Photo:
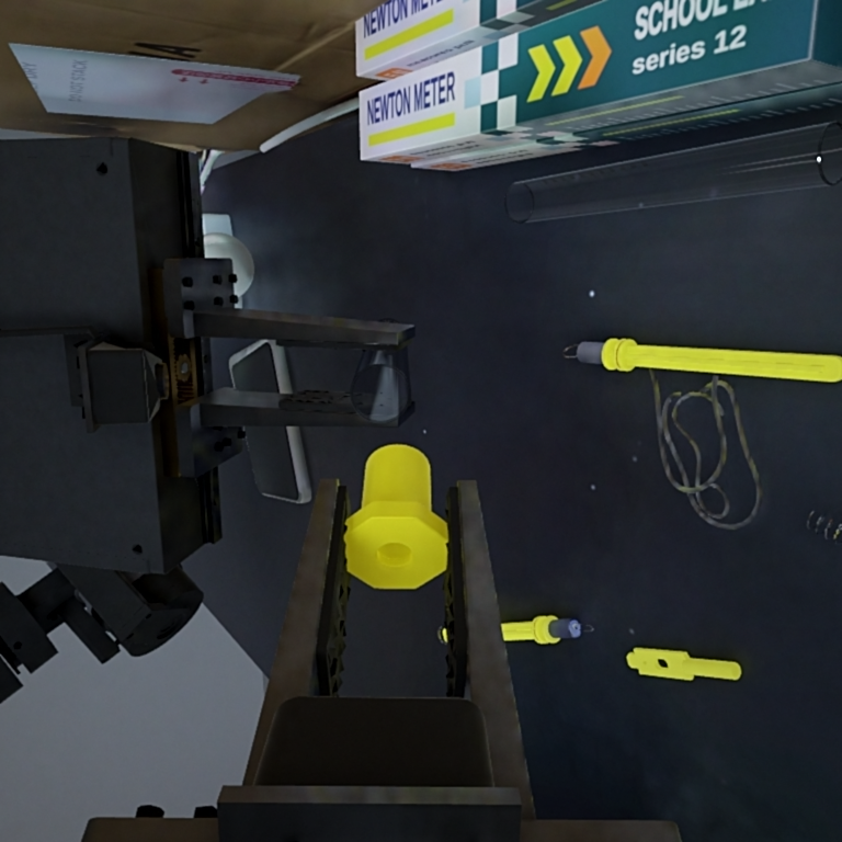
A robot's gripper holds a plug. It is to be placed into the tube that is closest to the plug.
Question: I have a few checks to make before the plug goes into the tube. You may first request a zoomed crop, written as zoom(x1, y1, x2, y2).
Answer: zoom(290, 290, 560, 560)
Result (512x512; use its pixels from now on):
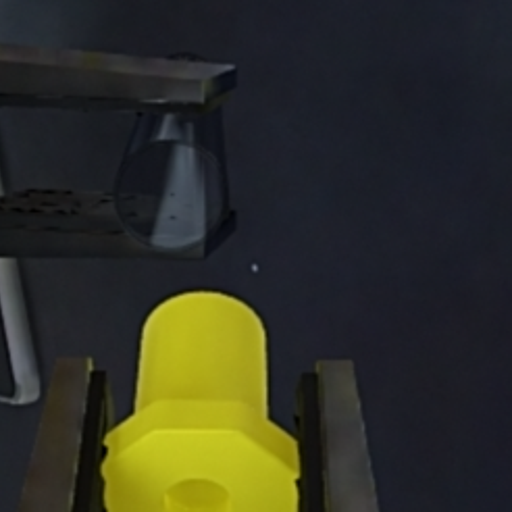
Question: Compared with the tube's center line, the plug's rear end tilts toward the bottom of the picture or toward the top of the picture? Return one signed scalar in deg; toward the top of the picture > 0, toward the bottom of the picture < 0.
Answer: -24.3
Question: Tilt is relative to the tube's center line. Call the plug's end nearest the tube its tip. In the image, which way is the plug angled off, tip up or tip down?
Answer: Tip up
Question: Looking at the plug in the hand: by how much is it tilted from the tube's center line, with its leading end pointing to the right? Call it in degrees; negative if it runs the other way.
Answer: 1.6
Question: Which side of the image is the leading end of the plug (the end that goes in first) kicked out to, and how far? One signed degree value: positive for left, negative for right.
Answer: -1.6°
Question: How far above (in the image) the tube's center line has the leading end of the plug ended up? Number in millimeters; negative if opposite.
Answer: -9.9
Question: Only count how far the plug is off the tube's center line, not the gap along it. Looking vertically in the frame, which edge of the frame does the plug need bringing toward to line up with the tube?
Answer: The top edge
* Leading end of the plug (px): (204, 337)
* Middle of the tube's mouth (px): (171, 196)
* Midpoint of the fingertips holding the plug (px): (204, 437)
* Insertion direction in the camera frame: [-0.03, -0.24, 0.97]
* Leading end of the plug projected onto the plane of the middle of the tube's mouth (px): (204, 256)
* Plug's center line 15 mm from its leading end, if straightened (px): (203, 374)
